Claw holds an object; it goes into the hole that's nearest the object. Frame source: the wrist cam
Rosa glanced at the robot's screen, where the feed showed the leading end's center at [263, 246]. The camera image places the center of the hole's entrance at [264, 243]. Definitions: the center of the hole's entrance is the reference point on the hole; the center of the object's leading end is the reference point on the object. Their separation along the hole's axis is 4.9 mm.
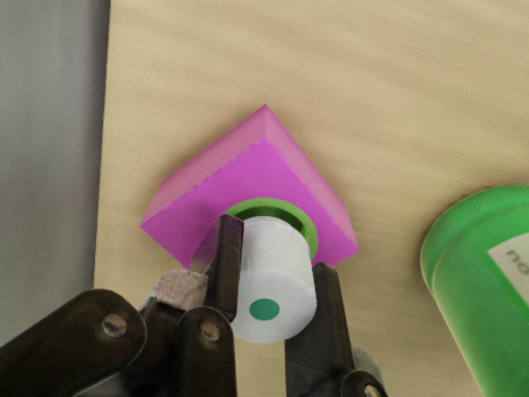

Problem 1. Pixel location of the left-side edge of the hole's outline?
[220, 243]
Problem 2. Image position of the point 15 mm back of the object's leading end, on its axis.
[263, 276]
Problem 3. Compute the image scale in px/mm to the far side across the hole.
2.3
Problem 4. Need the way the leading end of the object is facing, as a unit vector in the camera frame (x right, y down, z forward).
[-0.02, -0.51, 0.86]
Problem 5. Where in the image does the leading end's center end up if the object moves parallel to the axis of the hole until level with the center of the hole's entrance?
[263, 238]
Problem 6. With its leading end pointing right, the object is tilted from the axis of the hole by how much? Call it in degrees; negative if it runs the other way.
-1
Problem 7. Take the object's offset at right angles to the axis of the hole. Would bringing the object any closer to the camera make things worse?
Yes
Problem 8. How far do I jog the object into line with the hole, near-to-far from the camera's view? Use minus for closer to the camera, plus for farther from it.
+2.3 mm
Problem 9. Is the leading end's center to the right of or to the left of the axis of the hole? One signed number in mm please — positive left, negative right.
+0.4
